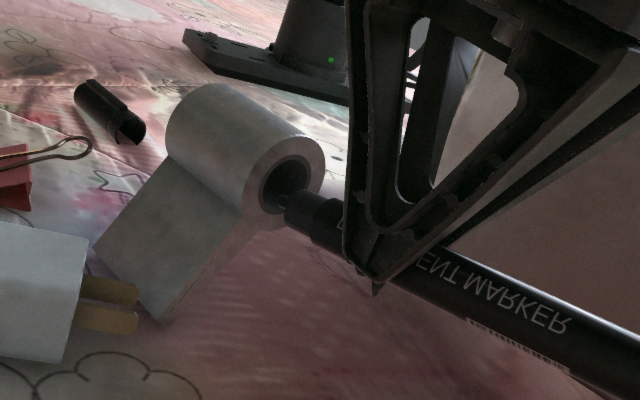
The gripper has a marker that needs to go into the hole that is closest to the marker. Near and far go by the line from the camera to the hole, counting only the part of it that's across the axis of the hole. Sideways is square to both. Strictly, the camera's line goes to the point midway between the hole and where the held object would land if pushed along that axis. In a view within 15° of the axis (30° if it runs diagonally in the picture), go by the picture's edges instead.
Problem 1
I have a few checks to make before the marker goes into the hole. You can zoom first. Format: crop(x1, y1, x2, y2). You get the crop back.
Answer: crop(190, 80, 380, 270)
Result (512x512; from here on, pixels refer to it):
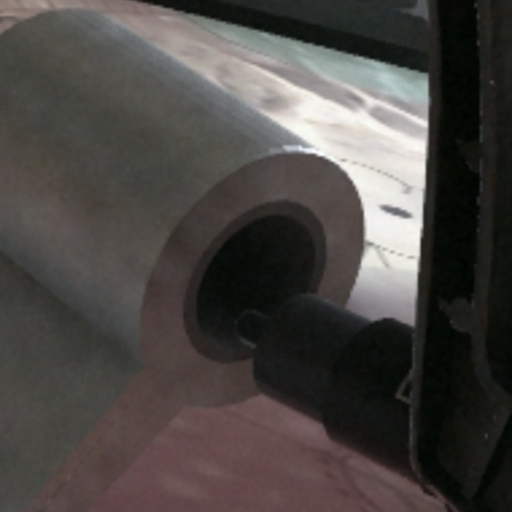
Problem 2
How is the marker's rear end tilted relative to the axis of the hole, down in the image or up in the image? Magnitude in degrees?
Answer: Up, 9°
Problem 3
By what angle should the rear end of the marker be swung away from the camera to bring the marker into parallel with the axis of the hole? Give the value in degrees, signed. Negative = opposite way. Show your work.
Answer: If it were straight, the marker would be seen about 50° from end-on
It's seen about 52° from end-on
Its rear end leans 52 - 50 = 2° away from the camera, so its leading end points toward the camera
So: -2
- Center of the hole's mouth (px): [257, 283]
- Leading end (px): [239, 321]
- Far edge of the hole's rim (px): [295, 311]
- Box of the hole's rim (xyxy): [196, 214, 315, 349]
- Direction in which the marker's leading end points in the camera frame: [-0.75, -0.34, 0.57]
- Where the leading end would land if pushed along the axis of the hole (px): [226, 312]
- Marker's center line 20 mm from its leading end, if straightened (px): [363, 415]
